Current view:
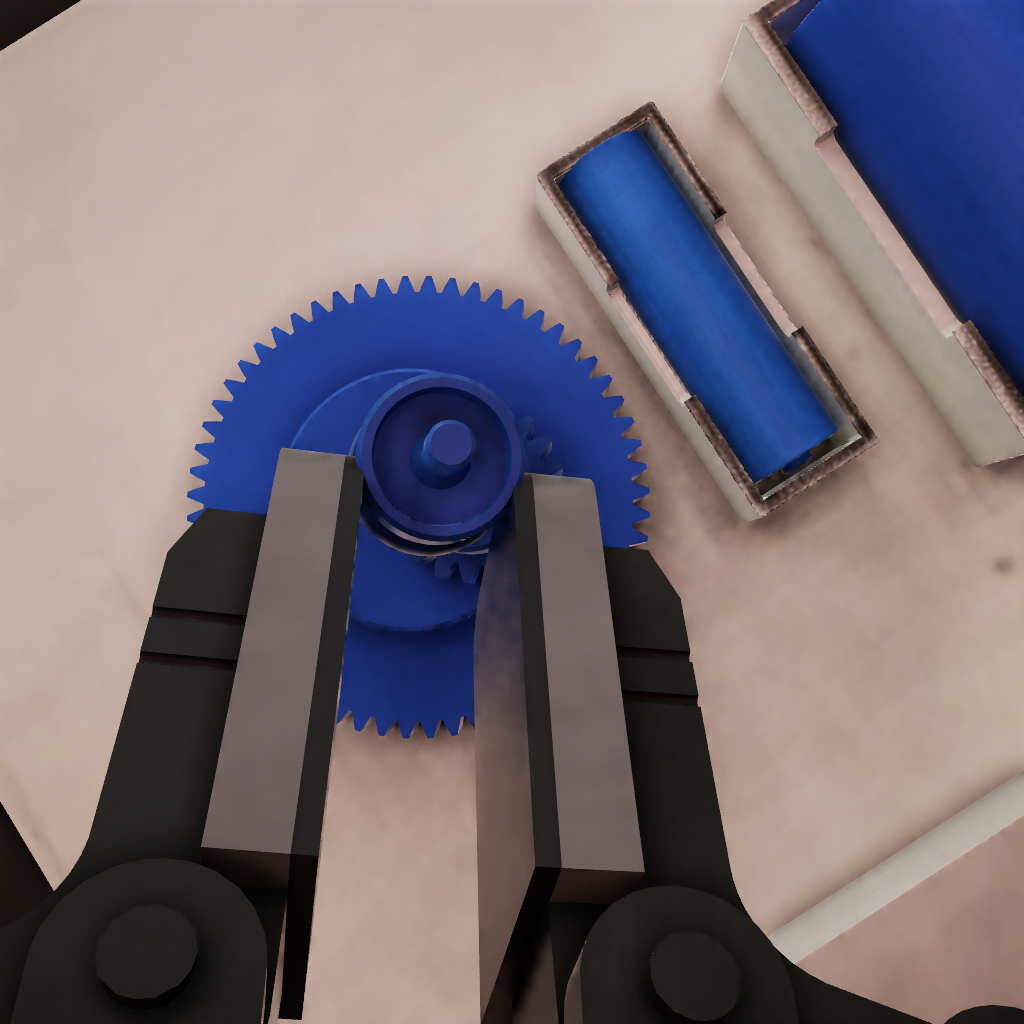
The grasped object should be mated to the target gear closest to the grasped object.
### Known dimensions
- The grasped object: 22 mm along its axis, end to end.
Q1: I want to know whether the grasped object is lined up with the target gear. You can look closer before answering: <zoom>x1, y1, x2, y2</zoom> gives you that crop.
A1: <zoom>290, 350, 640, 700</zoom>
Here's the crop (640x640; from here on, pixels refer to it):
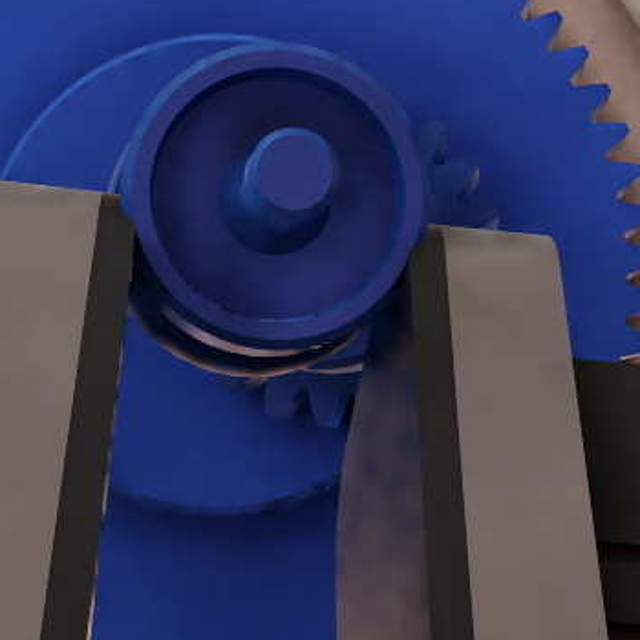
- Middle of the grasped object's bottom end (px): (251, 231)
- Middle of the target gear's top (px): (322, 240)
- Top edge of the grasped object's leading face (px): (251, 86)
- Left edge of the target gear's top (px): (193, 240)
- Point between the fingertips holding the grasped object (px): (239, 462)
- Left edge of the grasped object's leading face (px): (103, 228)
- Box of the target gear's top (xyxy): [195, 113, 451, 368]
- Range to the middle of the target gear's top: 13.1 cm
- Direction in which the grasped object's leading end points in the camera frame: [-0.15, 0.07, 0.99]
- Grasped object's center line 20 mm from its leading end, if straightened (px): (205, 185)
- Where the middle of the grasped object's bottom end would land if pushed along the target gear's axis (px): (286, 265)
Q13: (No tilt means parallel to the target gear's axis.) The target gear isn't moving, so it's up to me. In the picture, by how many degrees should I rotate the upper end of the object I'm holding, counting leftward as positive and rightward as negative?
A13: 9.6°
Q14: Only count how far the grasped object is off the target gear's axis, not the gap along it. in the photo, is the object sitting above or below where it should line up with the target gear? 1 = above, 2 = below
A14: 2
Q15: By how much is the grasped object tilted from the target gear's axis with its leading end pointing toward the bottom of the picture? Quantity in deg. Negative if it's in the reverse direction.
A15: +0.8
